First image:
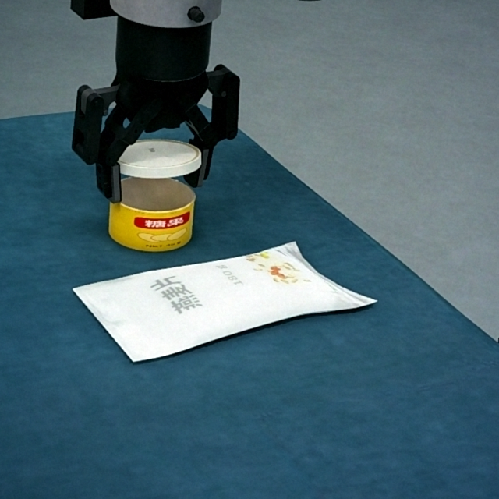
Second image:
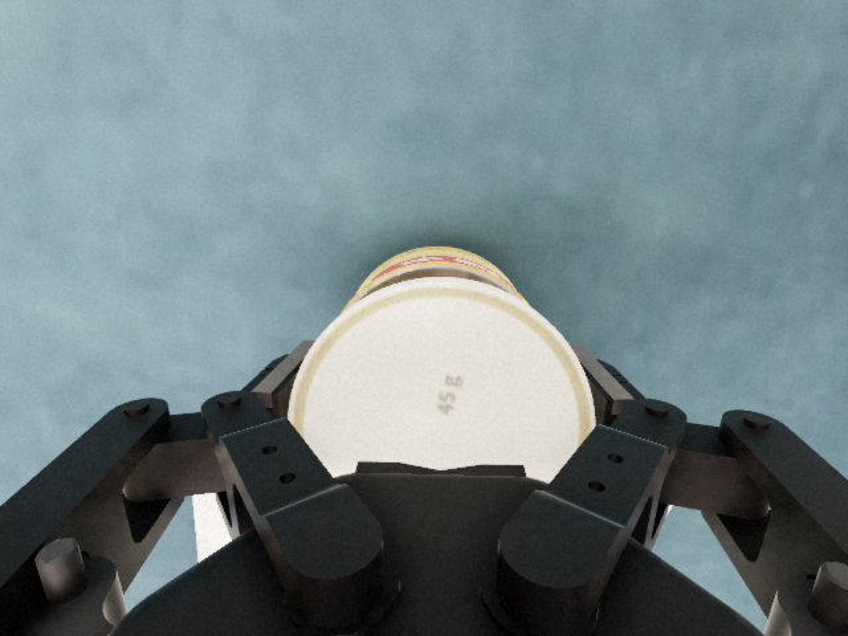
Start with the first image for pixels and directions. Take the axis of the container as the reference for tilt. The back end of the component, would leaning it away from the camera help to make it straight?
No
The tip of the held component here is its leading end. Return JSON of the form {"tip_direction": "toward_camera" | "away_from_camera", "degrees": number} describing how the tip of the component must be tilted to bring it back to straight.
{"tip_direction": "away_from_camera", "degrees": 6}
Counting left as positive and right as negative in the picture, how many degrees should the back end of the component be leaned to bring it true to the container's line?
-4°
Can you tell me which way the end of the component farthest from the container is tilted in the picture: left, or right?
Left
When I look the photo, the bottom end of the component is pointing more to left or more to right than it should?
right
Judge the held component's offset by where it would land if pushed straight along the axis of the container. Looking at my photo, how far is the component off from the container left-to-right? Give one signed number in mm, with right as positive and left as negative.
+0.8 mm
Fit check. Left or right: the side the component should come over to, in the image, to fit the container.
Left
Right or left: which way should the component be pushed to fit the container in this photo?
It should be pushed to the left.
